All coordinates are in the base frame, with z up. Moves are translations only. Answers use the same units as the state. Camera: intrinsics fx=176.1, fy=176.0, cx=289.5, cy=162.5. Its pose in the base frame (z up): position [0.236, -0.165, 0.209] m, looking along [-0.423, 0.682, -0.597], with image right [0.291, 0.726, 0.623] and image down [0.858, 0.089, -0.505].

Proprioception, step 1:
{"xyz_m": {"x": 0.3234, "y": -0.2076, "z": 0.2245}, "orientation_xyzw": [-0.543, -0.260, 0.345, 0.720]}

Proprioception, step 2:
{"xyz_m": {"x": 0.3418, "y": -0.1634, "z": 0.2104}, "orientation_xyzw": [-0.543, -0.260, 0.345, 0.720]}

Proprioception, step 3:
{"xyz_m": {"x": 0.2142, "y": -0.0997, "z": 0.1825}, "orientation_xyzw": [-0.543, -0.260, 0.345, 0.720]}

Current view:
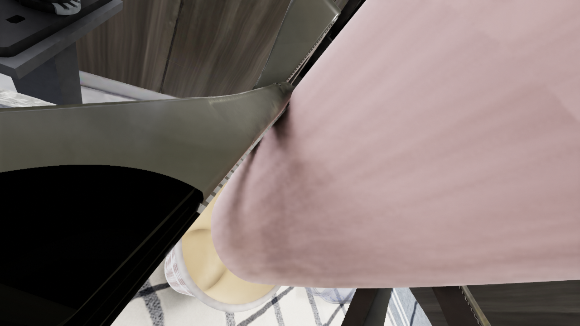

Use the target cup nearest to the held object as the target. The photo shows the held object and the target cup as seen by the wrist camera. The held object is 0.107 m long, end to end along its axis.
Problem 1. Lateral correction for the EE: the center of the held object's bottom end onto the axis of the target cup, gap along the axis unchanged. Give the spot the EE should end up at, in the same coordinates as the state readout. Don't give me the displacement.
{"x": 0.2156, "y": -0.1046, "z": 0.1825}

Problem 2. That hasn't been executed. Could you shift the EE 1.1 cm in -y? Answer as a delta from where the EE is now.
{"x": 0.0000, "y": -0.0110, "z": 0.0000}

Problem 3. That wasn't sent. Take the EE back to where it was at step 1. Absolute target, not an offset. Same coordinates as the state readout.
{"x": 0.3234, "y": -0.2076, "z": 0.2245}
